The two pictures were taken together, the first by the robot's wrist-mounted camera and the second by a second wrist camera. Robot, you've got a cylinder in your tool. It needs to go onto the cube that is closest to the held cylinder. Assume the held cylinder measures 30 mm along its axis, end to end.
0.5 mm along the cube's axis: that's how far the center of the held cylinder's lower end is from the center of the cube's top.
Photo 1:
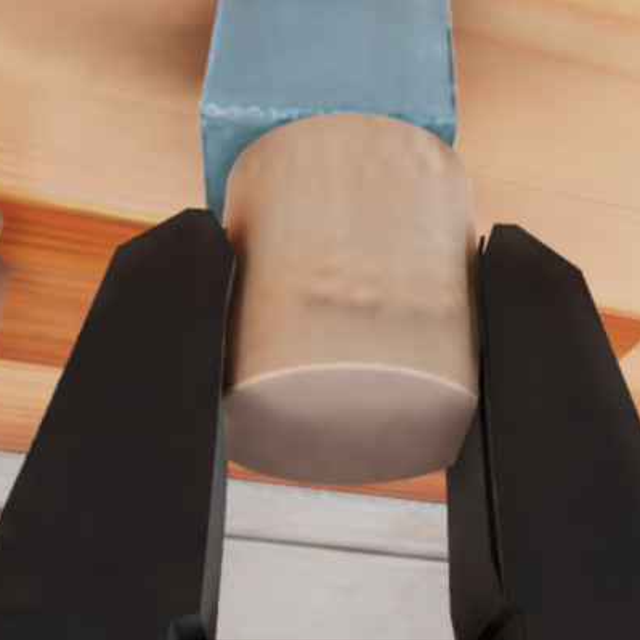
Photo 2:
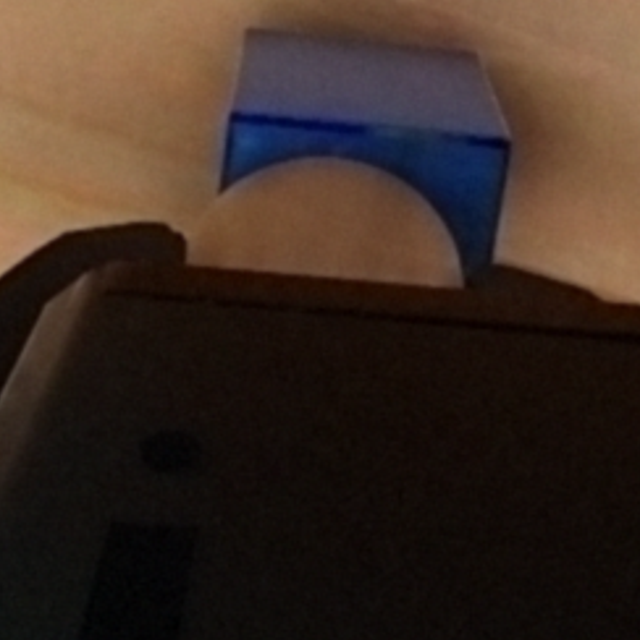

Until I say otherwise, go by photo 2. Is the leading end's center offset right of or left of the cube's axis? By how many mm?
left, 3 mm

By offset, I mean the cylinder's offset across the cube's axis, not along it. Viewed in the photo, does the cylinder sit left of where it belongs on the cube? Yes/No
Yes

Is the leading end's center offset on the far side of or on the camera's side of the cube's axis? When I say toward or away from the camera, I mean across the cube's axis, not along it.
far side

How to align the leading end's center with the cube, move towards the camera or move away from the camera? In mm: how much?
towards, 2 mm

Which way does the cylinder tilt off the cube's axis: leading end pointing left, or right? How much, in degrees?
right, 1 degree

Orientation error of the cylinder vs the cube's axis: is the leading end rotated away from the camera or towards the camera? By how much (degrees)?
away, 1 degree

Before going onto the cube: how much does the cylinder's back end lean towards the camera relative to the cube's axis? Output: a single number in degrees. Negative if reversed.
1

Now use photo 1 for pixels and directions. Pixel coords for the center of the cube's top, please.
(323, 199)

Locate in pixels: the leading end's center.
(349, 189)

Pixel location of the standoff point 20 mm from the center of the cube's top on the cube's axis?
(315, 345)

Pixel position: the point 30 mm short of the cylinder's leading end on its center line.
(347, 430)

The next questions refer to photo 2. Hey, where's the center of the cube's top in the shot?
(352, 263)

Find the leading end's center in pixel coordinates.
(319, 288)

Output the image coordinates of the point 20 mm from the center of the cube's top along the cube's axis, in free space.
(357, 374)

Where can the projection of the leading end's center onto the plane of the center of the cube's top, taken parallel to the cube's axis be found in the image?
(319, 285)

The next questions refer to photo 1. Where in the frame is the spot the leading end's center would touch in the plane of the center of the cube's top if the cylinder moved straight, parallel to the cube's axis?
(349, 186)

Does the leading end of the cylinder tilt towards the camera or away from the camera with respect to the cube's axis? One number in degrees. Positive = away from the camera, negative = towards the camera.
-1

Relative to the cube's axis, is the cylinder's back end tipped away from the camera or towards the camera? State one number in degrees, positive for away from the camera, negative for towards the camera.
1
